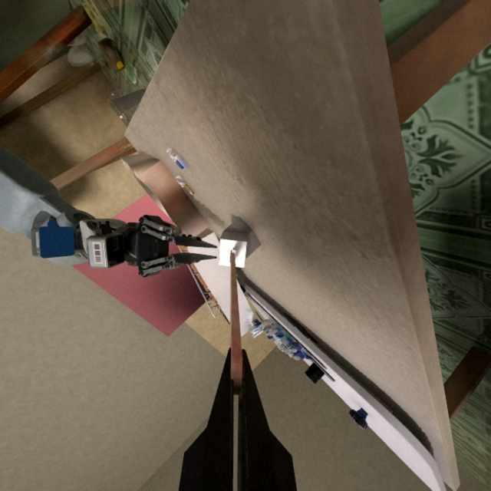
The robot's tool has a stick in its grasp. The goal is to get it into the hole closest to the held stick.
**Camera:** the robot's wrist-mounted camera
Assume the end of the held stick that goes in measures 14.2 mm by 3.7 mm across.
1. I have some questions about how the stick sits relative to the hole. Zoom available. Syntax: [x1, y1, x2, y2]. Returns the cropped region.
[180, 230, 280, 330]
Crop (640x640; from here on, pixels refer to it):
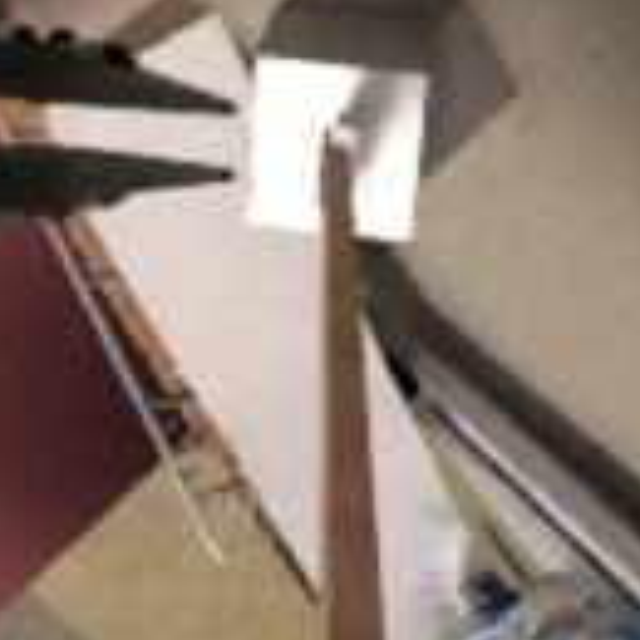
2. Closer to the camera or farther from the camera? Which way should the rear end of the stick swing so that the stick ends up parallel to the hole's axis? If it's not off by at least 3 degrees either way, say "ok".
farther
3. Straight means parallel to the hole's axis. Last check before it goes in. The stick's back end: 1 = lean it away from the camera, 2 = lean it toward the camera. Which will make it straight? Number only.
1
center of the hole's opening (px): x=337, y=169
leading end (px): x=335, y=179
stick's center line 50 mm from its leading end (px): x=337, y=262
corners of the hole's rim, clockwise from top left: x=323, y=125, x=357, y=129, x=350, y=213, x=317, y=209
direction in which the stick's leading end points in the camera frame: [-0.06, -0.17, 0.98]
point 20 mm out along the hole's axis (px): x=322, y=226
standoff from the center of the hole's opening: 2.7 mm
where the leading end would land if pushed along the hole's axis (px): x=336, y=172
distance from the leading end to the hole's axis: 0.4 mm
